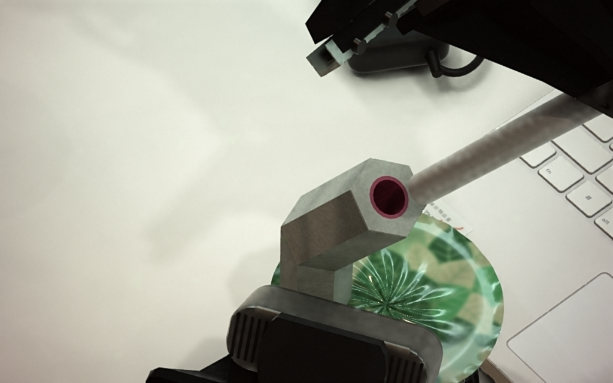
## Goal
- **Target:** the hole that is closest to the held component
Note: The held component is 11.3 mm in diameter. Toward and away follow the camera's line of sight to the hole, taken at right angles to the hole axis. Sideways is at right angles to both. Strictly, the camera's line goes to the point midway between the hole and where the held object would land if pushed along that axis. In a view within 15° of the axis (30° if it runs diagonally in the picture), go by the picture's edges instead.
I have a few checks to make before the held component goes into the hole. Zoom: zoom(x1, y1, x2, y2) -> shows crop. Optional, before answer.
zoom(320, 100, 520, 300)
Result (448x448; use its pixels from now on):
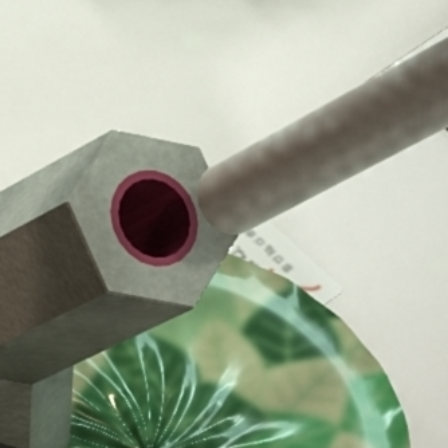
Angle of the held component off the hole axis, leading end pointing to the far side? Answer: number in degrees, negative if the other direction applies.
-1
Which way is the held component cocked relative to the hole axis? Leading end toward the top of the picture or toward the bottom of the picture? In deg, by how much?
down, 1 degree
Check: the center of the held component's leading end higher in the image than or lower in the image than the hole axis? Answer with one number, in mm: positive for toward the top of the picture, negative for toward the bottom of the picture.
-3
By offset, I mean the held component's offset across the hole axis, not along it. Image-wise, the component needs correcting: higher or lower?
Higher
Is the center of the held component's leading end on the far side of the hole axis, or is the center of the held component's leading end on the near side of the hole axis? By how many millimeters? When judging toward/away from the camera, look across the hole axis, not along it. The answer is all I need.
near side, 4 mm
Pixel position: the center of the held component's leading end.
(229, 199)
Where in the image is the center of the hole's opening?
(154, 218)
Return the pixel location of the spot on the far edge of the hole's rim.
(185, 202)
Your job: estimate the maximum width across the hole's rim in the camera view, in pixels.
81 px
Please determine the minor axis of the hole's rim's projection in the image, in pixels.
68 px
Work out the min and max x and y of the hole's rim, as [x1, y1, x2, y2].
[118, 178, 190, 257]
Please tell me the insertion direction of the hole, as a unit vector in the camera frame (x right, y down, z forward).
[-0.44, 0.25, 0.86]
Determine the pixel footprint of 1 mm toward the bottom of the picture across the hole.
6.3
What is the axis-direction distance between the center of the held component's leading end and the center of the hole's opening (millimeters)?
28 mm
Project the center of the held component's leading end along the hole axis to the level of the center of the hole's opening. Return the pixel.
(141, 243)
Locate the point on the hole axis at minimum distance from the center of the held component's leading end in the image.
(241, 173)
